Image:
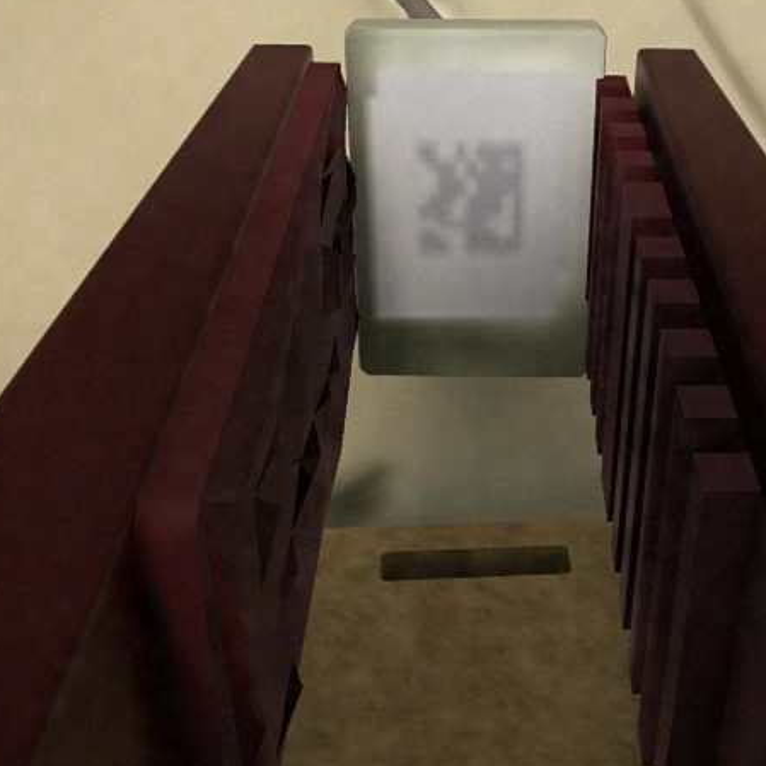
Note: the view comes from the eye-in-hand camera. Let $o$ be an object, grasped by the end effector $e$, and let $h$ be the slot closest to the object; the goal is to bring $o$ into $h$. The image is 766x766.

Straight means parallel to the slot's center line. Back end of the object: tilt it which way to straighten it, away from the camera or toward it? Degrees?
Toward the camera, 4.3°
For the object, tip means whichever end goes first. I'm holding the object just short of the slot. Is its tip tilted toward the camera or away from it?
Toward the camera.
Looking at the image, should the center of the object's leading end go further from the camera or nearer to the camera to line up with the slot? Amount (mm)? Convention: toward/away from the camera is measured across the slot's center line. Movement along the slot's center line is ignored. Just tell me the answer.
8.3 mm further
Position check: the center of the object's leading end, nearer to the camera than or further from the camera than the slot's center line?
Nearer
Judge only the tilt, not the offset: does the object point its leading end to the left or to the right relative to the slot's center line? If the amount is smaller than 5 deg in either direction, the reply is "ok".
ok
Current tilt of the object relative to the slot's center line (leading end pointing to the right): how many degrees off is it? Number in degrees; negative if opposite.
-0.4
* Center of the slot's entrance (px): (475, 562)
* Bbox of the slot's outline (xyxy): [379, 544, 572, 581]
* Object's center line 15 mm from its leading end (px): (476, 180)
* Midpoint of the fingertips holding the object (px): (474, 201)
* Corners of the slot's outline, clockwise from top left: (380, 552), (567, 544), (572, 573), (379, 581)
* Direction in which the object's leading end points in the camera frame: [-0.02, 0.91, 0.42]
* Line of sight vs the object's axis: 59.4 deg
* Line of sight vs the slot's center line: 45.6 deg
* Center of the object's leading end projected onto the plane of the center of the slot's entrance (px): (474, 632)
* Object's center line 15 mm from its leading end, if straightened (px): (474, 187)
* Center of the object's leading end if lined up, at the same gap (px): (475, 311)
